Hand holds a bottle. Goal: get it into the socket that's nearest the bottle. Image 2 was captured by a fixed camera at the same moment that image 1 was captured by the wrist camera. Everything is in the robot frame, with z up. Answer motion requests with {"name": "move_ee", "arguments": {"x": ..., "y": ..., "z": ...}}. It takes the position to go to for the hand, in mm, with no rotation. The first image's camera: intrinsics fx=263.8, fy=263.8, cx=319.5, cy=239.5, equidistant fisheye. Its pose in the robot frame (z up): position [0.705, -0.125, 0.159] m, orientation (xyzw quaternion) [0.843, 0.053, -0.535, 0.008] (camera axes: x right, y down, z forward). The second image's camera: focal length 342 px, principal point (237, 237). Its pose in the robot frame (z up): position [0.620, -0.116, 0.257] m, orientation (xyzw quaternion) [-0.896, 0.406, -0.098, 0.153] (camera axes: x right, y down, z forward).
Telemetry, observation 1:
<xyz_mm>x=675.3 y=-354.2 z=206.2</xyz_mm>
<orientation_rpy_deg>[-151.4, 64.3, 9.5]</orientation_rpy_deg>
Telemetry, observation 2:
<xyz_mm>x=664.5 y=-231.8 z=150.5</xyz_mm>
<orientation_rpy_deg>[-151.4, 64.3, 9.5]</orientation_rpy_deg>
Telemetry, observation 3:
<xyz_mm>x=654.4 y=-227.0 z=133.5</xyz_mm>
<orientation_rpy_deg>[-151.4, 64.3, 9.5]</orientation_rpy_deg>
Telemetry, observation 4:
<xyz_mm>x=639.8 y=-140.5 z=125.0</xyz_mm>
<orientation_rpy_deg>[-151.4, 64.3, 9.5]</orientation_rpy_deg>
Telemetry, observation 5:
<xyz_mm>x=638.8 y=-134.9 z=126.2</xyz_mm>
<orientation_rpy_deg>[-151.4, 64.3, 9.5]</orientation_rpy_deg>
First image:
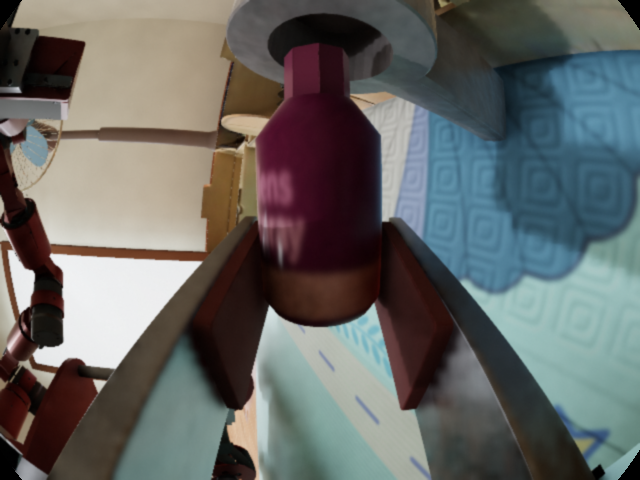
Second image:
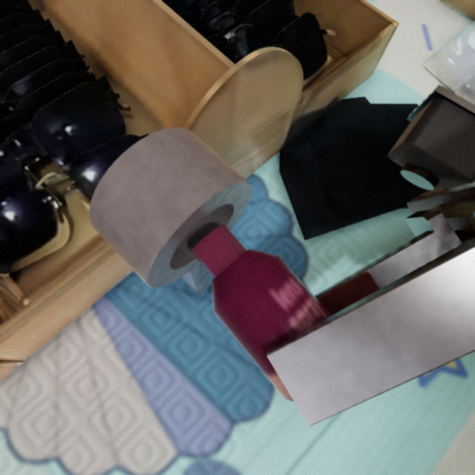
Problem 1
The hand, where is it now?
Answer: x=638.8 y=-134.9 z=126.2
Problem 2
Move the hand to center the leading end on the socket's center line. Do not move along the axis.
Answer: {"name": "move_ee", "arguments": {"x": 638.7, "y": -134.9, "z": 122.7}}
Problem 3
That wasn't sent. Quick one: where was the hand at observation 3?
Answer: x=654.4 y=-227.0 z=133.5
